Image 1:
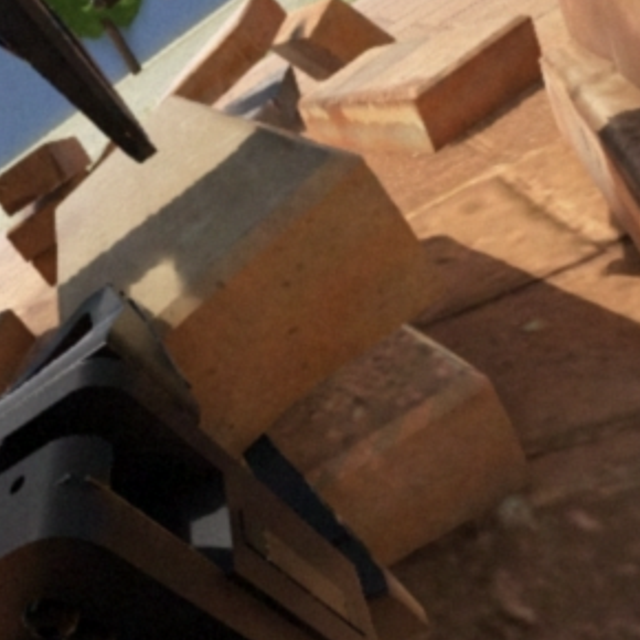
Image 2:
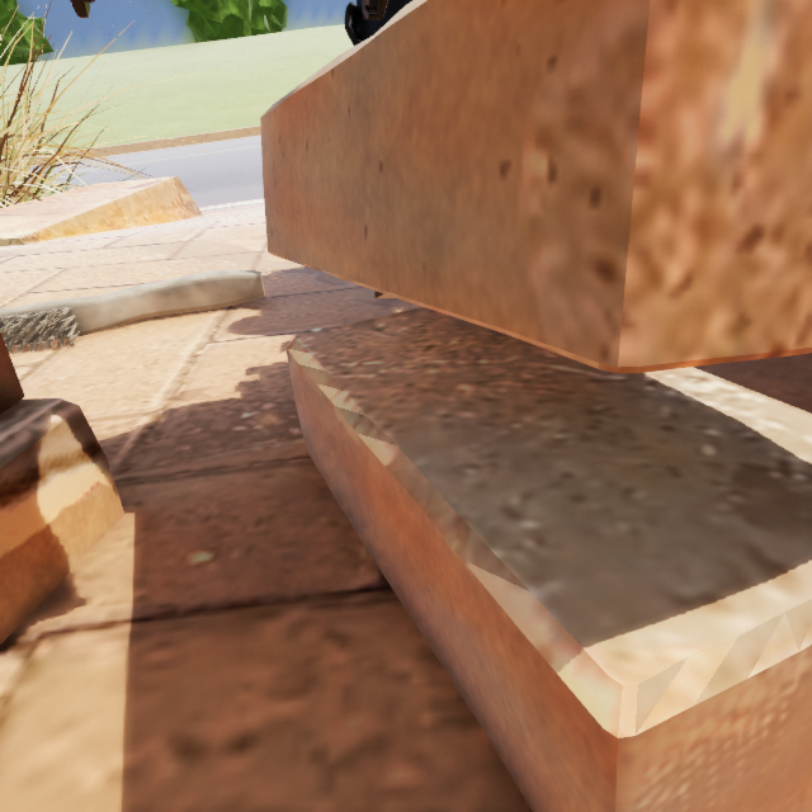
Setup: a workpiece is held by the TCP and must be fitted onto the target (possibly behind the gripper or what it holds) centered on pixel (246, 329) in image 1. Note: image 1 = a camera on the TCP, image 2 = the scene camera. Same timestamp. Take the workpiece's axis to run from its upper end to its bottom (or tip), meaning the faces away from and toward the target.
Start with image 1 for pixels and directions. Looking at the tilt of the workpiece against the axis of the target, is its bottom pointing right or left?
right
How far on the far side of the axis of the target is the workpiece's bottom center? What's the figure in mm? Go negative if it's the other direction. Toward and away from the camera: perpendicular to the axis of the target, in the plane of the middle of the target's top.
0.6
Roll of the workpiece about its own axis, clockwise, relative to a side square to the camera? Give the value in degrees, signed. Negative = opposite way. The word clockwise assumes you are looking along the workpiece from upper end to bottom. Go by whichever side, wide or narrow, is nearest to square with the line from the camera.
3
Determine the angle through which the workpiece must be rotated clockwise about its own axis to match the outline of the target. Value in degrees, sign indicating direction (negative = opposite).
-1
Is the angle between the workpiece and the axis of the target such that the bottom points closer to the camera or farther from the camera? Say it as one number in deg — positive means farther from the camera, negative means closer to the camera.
5
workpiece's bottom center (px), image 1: (210, 273)
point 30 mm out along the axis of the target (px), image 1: (214, 280)
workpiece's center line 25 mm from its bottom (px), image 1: (174, 235)
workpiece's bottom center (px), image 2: (522, 272)
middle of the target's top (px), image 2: (528, 388)
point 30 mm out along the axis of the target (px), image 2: (524, 284)
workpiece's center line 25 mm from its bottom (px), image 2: (527, 170)
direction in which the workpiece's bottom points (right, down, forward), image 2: [0.01, 0.96, 0.29]
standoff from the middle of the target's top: 33.4 mm
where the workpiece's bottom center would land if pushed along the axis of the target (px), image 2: (527, 389)
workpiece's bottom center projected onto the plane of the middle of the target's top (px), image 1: (247, 328)
